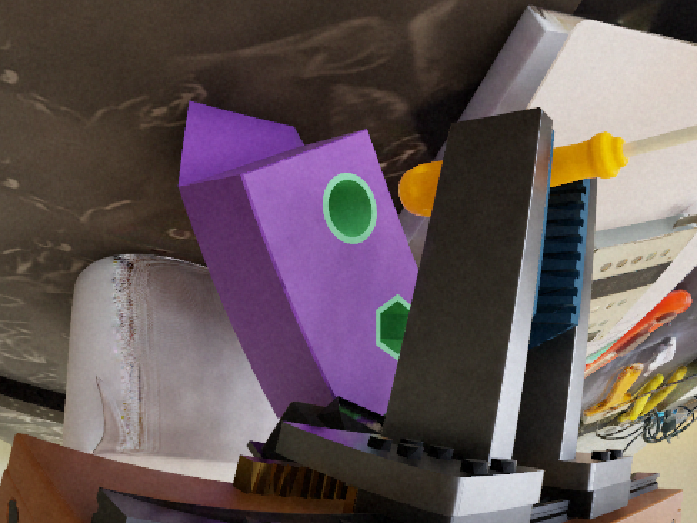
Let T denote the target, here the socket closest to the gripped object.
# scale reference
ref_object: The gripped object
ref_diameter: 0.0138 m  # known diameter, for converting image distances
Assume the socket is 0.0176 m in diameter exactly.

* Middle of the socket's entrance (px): [350, 208]
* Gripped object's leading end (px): [407, 193]
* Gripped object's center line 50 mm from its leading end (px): [586, 159]
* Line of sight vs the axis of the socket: 43°
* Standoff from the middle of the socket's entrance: 2.70 cm
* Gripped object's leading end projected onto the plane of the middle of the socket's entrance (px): [339, 204]
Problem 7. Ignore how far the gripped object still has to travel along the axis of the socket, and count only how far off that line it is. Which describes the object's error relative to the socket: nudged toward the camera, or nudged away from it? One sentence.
It's nudged toward the camera.
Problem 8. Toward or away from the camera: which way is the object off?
Toward the camera
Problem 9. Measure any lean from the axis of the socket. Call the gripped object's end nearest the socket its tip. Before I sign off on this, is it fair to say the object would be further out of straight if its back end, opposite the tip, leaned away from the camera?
Yes
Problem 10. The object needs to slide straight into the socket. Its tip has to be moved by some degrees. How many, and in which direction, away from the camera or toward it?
3 degrees, away from the camera.
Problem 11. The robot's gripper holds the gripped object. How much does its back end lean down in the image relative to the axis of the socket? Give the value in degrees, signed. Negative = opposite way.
1
